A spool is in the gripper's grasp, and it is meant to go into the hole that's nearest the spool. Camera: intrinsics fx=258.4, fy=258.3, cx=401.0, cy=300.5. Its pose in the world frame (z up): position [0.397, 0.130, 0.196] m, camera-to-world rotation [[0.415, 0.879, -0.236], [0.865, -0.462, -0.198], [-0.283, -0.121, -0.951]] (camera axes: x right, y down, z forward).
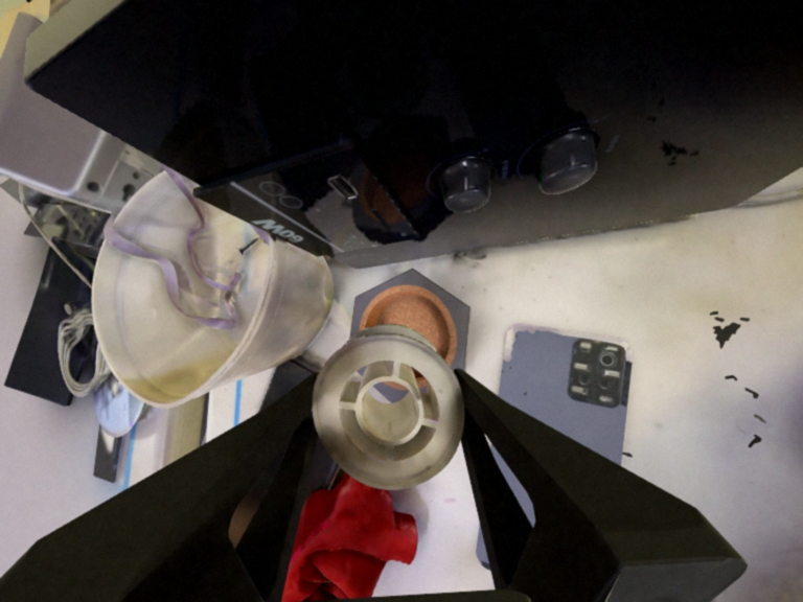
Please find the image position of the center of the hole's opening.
(404, 336)
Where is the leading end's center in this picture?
(389, 383)
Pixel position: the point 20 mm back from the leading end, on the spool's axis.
(388, 397)
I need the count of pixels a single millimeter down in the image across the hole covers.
1.5
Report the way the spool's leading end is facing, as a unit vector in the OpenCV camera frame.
[-0.03, 0.01, 1.00]
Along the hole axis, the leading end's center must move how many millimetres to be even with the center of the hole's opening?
Unclear from this far: about 30 to 48 mm. A closer look would settle it.
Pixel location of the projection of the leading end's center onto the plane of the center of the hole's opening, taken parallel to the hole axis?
(409, 371)
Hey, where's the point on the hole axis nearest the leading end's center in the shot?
(383, 336)
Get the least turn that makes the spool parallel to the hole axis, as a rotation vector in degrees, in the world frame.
[14, -14, 0]
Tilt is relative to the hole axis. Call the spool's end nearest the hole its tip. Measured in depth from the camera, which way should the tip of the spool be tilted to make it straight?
Toward the camera
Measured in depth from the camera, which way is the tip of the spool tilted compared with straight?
Away from the camera
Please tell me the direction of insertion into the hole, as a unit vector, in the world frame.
[0.00, 0.00, -1.00]
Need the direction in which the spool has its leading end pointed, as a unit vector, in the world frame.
[-0.24, -0.23, -0.94]
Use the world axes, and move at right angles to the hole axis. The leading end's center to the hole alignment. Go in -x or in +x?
-x
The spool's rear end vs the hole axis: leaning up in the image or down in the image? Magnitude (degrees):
11° down
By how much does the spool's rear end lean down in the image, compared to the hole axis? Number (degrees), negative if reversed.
11
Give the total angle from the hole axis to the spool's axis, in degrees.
20
